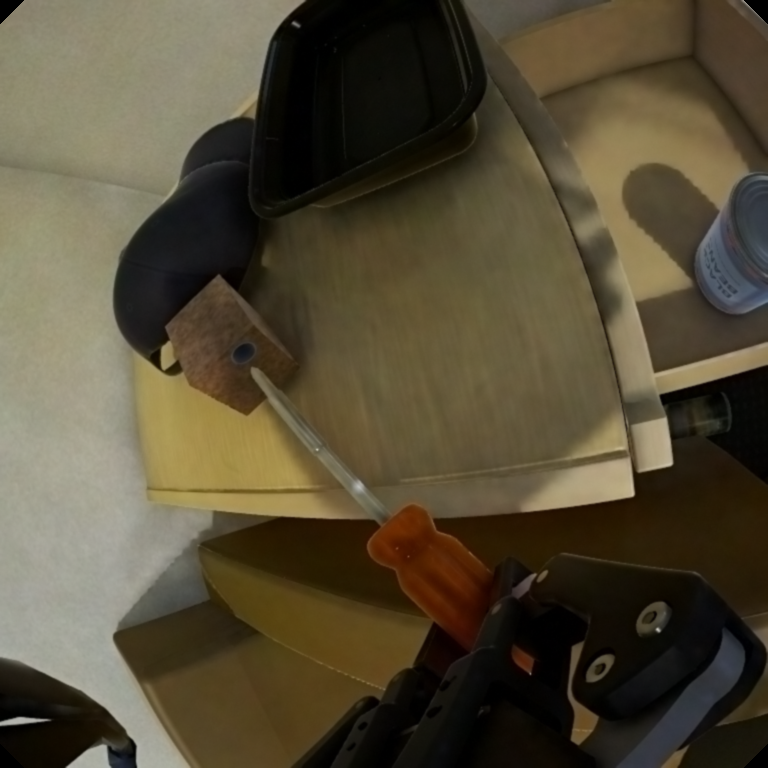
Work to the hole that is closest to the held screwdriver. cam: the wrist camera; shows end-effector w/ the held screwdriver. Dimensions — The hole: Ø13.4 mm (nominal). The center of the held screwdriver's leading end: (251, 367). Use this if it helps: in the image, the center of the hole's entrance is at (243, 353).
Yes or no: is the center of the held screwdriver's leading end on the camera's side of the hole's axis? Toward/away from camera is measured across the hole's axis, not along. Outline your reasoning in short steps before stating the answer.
Leading end at (251, 367), hole at (243, 353)
Gap along the axis ≈ 15.9 mm
Pushed straight in, it lands at (239, 348)
Its miss has a component of 6.7 px towards the camera
Scale that way ≈ 1.27 px/mm
Offset = 6.7 / 1.27 = 5.3 mm
=> Yes
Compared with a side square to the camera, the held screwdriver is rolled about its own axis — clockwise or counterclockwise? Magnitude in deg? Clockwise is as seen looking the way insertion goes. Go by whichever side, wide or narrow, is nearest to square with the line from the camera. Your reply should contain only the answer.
Counterclockwise, 24°
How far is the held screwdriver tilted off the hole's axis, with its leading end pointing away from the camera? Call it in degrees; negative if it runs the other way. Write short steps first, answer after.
If it were straight, the held screwdriver would be seen about 50° from end-on
It's seen about 52° from end-on
Its back end leans 52 - 50 = 2° away from the camera, so its leading end points towards the camera
=> -2
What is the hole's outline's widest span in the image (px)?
25 px
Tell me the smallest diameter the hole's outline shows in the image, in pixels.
17 px
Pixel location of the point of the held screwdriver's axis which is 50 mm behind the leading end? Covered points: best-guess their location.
(311, 438)
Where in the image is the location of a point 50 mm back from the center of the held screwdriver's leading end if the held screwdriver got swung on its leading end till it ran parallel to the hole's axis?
(302, 442)
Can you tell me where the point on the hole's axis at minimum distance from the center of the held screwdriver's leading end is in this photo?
(256, 372)
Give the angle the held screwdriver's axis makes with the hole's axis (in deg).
5°
